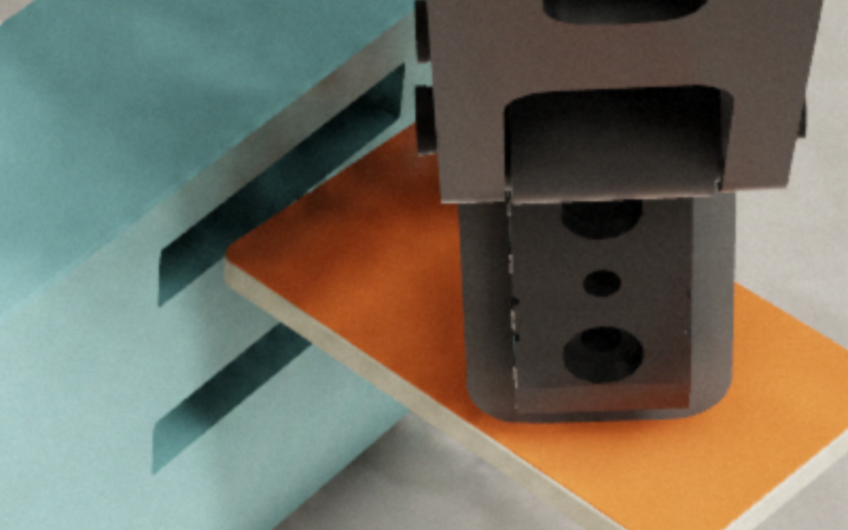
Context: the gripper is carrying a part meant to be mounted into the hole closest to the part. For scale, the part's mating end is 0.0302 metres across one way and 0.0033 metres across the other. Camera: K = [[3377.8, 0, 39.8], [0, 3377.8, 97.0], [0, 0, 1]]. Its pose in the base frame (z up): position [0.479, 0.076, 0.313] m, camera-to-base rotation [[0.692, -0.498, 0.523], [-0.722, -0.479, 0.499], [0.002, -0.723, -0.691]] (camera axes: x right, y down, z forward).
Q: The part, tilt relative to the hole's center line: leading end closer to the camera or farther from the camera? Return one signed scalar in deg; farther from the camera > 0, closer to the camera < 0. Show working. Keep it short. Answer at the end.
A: If it were straight, the part would be seen about 65° from end-on
It's seen about 59° from end-on
Its back end leans 65 - 59 = 6° closer to the camera, so its leading end points farther from the camera
So: 6
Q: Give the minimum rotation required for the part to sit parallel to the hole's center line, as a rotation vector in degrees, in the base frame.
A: [4, 0, 3]
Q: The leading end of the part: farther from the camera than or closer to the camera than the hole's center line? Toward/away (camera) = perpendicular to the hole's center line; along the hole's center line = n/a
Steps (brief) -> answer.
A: Leading end at [331, 188], hole at [284, 182]
Gap along the axis ≈ 2.9 mm
Pushed straight in, it lands at [307, 173]
Its miss has a component of 14.4 px farther from the camera
Scale that way ≈ 4.66 px/mm
Offset = 14.4 / 4.66 = 3.1 mm
So: Farther
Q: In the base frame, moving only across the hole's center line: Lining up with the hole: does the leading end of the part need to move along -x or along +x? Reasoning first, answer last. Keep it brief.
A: Move down in the image ≈ 1.9 mm, along [-0.78, 0.00, -0.62]
Move farther from the camera ≈ -3.1 mm, along [0.62, 0.00, -0.78]
x: 1.9 × -0.78 + -3.1 × 0.62 = -3.4 mm
So: -x
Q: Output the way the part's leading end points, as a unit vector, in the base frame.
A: [0.06, 1.00, -0.08]
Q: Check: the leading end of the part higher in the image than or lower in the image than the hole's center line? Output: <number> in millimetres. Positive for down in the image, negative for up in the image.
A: -1.9
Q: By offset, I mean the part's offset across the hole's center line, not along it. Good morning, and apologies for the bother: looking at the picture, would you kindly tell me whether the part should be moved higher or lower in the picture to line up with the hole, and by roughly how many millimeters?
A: Lower, by 1.9 mm
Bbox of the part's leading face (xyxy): [216, 102, 441, 279]
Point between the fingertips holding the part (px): [588, 231]
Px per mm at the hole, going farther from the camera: 4.7
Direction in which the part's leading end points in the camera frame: [-0.68, -0.45, 0.58]
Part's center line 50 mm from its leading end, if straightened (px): [779, 477]
